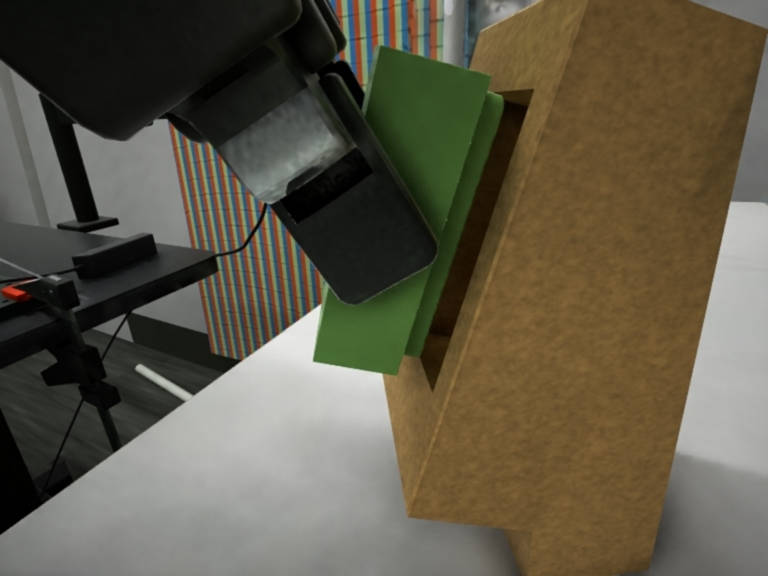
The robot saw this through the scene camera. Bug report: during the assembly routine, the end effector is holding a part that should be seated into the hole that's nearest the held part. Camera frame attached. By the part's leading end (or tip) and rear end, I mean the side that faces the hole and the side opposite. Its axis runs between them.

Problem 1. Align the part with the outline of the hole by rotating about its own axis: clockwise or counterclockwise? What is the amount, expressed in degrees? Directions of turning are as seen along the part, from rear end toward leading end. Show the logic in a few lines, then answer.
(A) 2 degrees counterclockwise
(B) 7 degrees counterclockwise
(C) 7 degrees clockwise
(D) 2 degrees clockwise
Across its leading end, its midline runs from (413, 332) to (490, 91)
Matched to the hole, that would run from (414, 339) to (485, 91)
So it's rolled about 7° clockwise
Final answer: B
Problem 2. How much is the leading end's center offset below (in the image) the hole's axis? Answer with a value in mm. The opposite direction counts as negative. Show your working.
Leading end at (446, 226), hole at (457, 237)
Gap along the axis ≈ 3.6 mm
Pushed straight in, it lands at (461, 229)
Its miss has a component of 8.3 px up in the image
Scale that way ≈ 4.37 px/mm
Offset = 8.3 / 4.37 = 1.9 mm
Final answer: -1.9
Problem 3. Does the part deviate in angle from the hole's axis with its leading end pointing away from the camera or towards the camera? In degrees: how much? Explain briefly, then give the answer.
If it were straight, the part would be seen about 74° from end-on
It's seen about 76° from end-on
Its rear end leans 76 - 74 = 2° away from the camera, so its leading end points towards the camera
Final answer: Towards, 2 degrees
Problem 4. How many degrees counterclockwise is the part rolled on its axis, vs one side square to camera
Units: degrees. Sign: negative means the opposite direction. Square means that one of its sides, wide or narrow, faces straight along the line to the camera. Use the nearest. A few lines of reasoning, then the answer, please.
Across its leading end, its midline runs from (413, 332) to (490, 91)
Square to the camera, that would run from (418, 347) to (478, 94)
So it's rolled about 17° clockwise
Final answer: -17
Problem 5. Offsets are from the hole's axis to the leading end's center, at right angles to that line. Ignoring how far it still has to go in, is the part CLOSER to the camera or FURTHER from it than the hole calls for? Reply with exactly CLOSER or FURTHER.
CLOSER
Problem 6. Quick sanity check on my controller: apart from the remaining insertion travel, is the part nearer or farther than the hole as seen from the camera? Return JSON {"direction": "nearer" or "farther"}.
{"direction": "nearer"}
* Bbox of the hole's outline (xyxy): [410, 88, 534, 394]
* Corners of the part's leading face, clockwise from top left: (475, 86), (508, 98), (418, 363), (408, 306)
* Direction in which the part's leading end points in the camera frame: [0.97, 0.19, 0.15]
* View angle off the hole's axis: 72 degrees
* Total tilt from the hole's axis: 2 degrees
